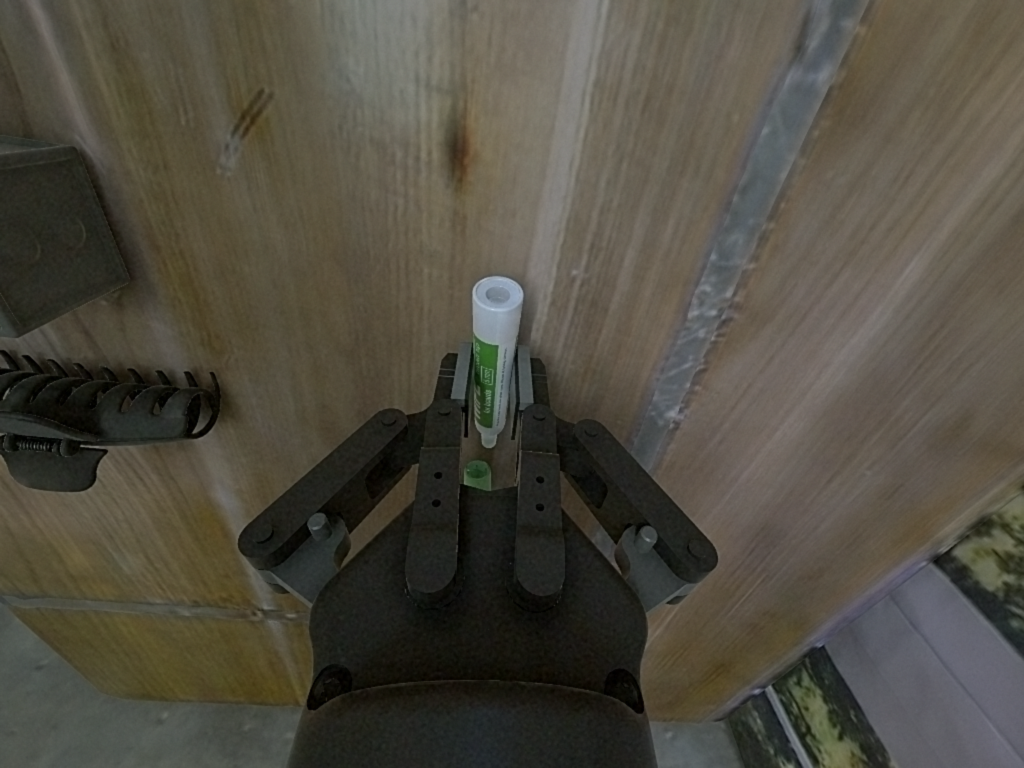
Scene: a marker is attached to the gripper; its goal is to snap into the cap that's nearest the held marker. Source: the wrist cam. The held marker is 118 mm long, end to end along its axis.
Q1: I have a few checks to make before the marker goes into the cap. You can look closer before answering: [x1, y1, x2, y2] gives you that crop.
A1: [420, 370, 540, 490]
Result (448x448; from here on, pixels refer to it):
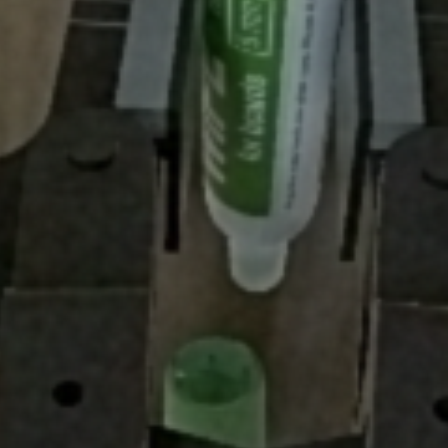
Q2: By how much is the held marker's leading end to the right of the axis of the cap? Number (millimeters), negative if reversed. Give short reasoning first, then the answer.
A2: Leading end at (249,290), cap at (214,372)
Gap along the axis ≈ 13.8 mm
Pushed straight in, it lands at (248,352)
Its miss has a component of 33.3 px right
Scale that way ≈ 6.24 px/mm
Offset = 33.3 / 6.24 = 5.3 mm
So: 5.3
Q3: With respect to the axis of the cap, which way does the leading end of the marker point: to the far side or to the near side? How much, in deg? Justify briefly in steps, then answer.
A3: If it were straight, the marker would be seen about 45° from end-on
It's seen about 28° from end-on
Its tail end leans 45 - 28 = 17° to the near side, so its leading end points to the far side
So: 17° to the far side
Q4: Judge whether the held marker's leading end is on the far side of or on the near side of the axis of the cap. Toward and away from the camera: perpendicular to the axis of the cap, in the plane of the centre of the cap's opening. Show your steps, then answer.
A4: Leading end at (249,290), cap at (214,372)
Gap along the axis ≈ 13.8 mm
Pushed straight in, it lands at (248,352)
Its miss has a component of 20.7 px to the far side
Scale that way ≈ 4.65 px/mm
Offset = 20.7 / 4.65 = 4.5 mm
So: Far side
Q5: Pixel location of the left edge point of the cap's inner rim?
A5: (172,372)
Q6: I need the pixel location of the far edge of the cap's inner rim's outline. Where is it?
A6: (215,341)
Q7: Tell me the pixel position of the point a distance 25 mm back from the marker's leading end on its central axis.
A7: (254,208)
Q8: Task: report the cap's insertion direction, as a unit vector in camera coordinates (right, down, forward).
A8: [-0.05, 0.81, 0.58]
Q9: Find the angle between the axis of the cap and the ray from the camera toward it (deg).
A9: 43
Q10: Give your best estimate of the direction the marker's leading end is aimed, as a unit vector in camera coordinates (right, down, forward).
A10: [-0.08, 0.59, 0.80]
